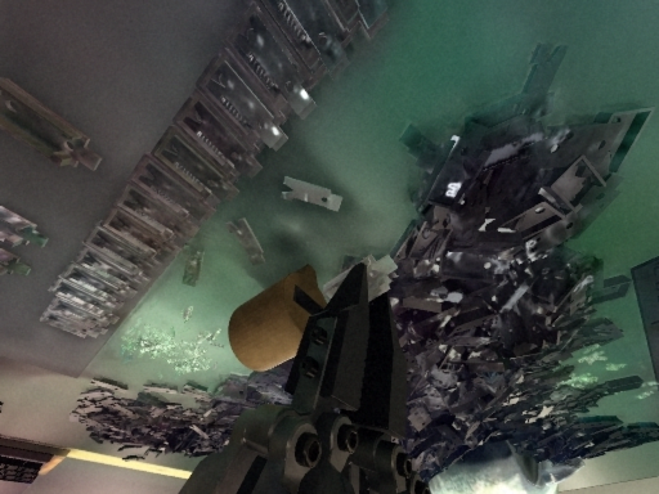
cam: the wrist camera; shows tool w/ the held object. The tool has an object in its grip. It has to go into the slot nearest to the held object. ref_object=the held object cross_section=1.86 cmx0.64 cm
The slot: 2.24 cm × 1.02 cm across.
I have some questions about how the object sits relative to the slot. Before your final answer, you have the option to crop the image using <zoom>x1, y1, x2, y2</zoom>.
<zoom>250, 230, 430, 410</zoom>
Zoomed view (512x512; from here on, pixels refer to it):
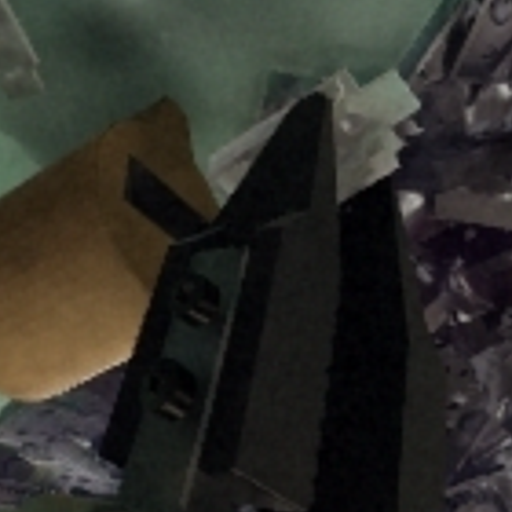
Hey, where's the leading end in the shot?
(236, 201)
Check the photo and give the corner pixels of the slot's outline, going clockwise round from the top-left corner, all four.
(135, 161), (206, 222), (206, 262), (129, 200)
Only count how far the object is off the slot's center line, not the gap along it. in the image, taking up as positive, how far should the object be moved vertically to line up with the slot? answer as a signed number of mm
+4.2 mm
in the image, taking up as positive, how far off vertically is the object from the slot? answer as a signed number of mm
-4.2 mm
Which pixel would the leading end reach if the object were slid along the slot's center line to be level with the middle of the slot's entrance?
(180, 232)
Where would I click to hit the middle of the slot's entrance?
(171, 212)
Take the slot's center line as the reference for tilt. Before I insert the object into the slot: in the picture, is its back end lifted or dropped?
Lifted
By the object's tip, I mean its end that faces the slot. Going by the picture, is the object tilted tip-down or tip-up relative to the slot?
tip-down
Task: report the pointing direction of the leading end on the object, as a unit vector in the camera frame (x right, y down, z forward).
[-0.79, 0.56, 0.27]
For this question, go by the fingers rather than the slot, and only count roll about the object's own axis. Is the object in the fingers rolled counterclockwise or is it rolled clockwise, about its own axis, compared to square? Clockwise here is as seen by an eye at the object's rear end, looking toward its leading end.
clockwise
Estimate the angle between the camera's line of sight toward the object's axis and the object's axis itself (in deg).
68°
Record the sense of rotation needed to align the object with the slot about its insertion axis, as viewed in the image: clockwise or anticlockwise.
anticlockwise
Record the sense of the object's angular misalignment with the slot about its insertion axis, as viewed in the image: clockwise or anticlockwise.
clockwise
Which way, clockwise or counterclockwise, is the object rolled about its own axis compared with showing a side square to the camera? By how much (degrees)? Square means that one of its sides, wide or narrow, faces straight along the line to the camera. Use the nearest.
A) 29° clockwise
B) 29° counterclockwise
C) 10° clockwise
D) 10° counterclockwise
B
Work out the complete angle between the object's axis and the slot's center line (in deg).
4°
